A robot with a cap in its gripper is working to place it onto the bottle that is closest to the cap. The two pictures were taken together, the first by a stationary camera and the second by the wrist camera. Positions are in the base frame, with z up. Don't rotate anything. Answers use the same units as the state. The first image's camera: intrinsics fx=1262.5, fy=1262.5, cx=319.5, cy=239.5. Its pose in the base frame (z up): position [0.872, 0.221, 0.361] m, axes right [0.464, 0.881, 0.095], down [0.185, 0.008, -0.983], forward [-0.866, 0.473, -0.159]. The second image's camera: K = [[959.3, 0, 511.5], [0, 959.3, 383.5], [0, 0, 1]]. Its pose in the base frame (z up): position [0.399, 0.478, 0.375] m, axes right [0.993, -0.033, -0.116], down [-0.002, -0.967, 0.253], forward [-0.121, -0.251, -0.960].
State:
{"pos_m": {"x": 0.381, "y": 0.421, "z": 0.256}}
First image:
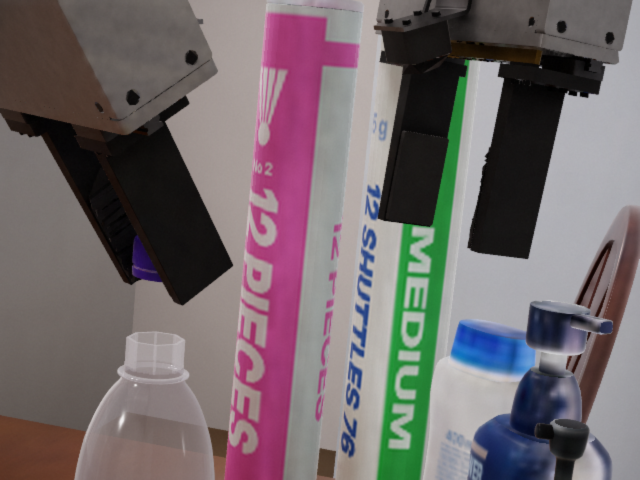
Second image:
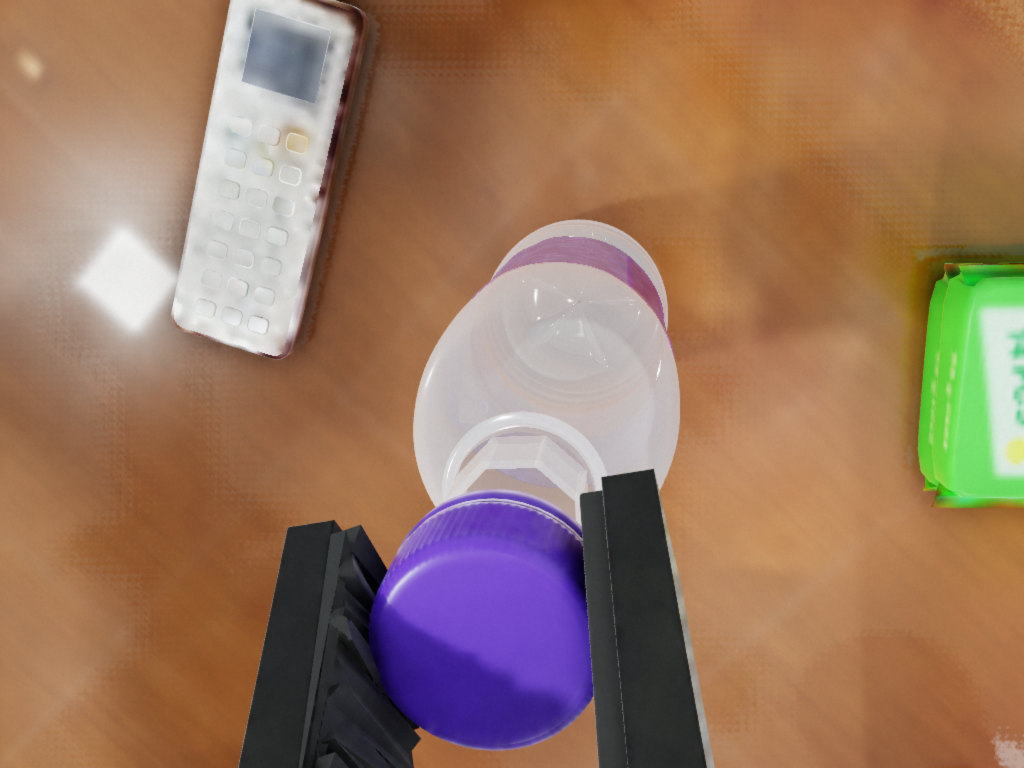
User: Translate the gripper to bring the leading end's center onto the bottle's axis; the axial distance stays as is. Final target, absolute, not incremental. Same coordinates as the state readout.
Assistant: {"x": 0.380, "y": 0.418, "z": 0.256}

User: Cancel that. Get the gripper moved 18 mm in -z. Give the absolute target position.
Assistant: {"x": 0.381, "y": 0.421, "z": 0.238}
